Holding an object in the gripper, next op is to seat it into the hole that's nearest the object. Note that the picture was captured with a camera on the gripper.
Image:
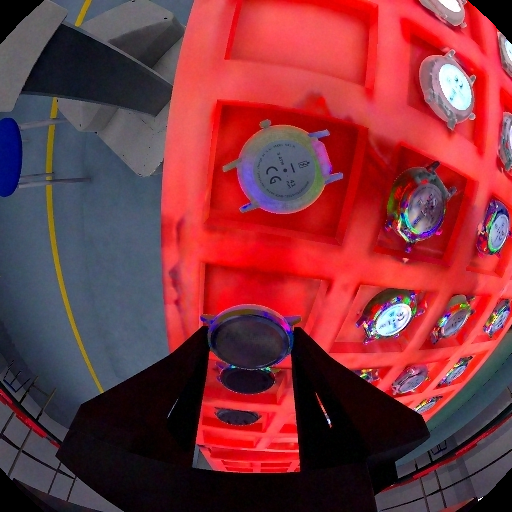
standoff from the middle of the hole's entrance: 12.5 mm
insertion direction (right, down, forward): [0.03, -0.42, 0.91]

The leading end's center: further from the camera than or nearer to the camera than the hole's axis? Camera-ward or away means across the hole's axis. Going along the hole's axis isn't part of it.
further
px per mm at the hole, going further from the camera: 1.4
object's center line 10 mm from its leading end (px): (250, 344)
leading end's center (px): (251, 330)

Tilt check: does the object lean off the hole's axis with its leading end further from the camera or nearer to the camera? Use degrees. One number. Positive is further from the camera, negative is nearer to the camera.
+1
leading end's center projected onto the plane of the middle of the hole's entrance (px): (252, 315)

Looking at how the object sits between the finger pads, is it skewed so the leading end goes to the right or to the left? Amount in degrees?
2 degrees right
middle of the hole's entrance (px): (258, 314)
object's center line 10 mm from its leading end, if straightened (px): (250, 344)
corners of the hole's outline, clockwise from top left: (199, 261), (330, 280), (302, 352), (198, 339)
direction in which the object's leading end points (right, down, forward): [0.03, -0.40, 0.91]
